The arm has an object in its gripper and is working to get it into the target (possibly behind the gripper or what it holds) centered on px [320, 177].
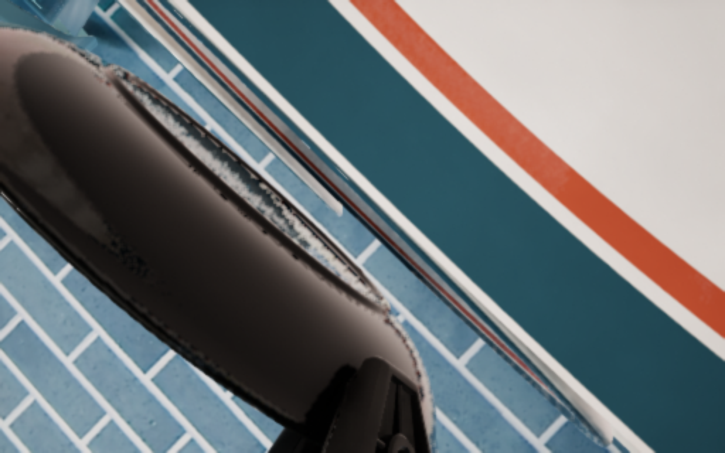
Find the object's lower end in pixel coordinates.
(259, 188)
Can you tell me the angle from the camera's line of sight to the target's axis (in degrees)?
89 degrees
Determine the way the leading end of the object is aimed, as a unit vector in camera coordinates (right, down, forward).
[0.67, -0.74, -0.02]
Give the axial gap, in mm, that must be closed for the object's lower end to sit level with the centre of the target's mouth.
13 mm
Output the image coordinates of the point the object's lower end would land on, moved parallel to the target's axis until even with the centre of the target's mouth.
(294, 151)
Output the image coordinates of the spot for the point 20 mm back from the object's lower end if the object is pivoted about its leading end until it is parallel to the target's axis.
(203, 245)
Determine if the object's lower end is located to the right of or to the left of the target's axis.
left
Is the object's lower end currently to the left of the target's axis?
yes
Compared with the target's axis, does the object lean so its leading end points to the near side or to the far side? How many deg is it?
near side, 1 degree
